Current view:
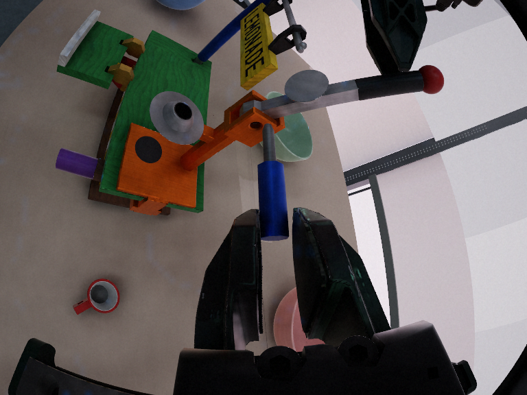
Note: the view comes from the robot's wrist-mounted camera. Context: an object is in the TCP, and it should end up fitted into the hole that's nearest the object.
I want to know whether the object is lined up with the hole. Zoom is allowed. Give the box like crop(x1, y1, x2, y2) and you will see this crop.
crop(210, 100, 310, 200)
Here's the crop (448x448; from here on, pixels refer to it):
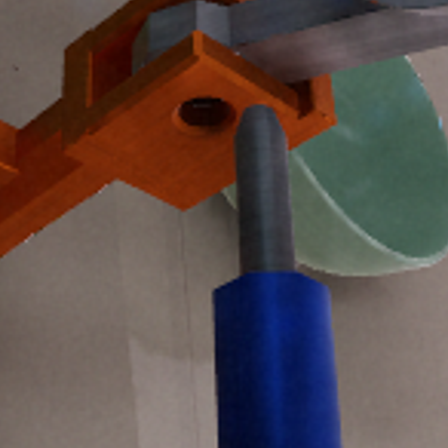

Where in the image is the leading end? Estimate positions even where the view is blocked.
(258, 112)

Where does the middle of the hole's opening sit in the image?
(204, 115)

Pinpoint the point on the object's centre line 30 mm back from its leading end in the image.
(272, 345)

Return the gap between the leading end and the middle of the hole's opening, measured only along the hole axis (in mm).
7 mm

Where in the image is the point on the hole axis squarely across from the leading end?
(207, 159)

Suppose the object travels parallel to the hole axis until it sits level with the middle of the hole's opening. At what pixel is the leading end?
(254, 67)

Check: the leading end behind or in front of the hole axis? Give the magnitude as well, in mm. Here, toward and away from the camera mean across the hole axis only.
In front, 9 mm

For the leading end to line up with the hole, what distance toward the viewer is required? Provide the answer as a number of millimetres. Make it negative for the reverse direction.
-9

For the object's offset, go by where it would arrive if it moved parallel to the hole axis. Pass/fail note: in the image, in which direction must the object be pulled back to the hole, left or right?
Left

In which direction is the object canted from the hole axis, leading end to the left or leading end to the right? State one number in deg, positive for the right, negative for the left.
1
